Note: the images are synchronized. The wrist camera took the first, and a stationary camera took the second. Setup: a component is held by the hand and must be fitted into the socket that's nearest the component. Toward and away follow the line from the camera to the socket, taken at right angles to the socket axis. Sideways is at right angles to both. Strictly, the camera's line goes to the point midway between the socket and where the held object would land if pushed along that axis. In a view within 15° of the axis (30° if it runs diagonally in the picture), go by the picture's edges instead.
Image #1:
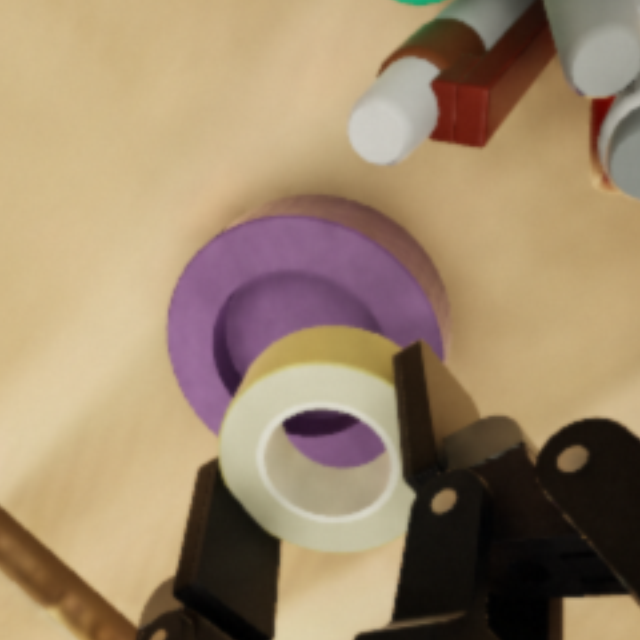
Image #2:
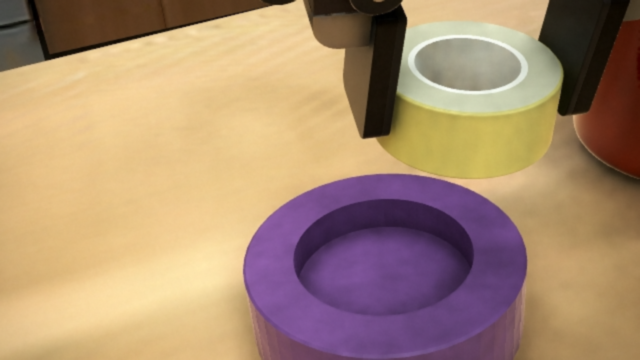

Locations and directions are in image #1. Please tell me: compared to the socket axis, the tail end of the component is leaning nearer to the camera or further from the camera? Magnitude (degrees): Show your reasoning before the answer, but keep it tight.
Leading end at [338, 419]
10 mm back along its center line: [332, 443]
If it were straight, that would be at [327, 442]
The difference has a component of 1.6 px nearer to the camera
At about 3.99 px/mm, that's 1.6 / 3.99 = 0.4 mm
Its tail end leans asin(0.4 / 10) = 2° that way, so its leading end points further from the camera
So: Nearer, 2 degrees
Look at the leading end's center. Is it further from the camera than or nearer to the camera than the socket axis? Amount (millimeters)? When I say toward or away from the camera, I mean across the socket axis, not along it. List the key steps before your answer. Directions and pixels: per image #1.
Image #1: leading end at [338, 419], socket at [297, 357]
Image #2: leading end at [460, 126], socket at [382, 252]
Let g be the gap along the axis, d the offset away from image #1's camera, and s the offset to the right in image #1
s ≈ 15.9 mm
In image #1 it looks 6.7 mm out along the axis: 0.49 g + 0.87 d - 0.07 s = 6.7
In image #2 it looks 30.4 mm out along the axis: 0.77 g - 0.42 d - 0.49 s = 30.4
Solving: g = 41.7 mm, d = -14.5 mm
So: Nearer, 14.5 mm
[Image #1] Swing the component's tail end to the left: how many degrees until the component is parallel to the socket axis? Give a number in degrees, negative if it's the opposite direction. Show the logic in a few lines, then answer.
Leading end at [338, 419]
10 mm back along its center line: [332, 443]
If it were straight, that would be at [327, 442]
The difference has a component of 4.2 px to the right
At about 4.82 px/mm, that's 4.2 / 4.82 = 0.9 mm
Its tail end leans asin(0.9 / 10) = 5° that way, so its leading end points to the left
So: 5
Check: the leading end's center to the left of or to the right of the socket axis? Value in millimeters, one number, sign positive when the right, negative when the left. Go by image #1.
15.9
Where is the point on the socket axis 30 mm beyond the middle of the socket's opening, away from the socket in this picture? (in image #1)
[265, 408]
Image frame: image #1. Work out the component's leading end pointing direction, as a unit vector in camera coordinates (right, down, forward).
[0.19, -0.45, 0.87]
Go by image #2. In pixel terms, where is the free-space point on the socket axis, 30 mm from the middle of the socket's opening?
[377, 164]
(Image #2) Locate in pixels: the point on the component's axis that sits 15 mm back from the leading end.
[466, 74]
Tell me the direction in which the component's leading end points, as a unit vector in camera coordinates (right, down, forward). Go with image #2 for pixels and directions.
[0.01, 0.80, 0.61]
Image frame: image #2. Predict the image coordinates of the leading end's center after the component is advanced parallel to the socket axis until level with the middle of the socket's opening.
[460, 253]
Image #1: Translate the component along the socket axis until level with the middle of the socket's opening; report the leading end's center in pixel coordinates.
[372, 343]
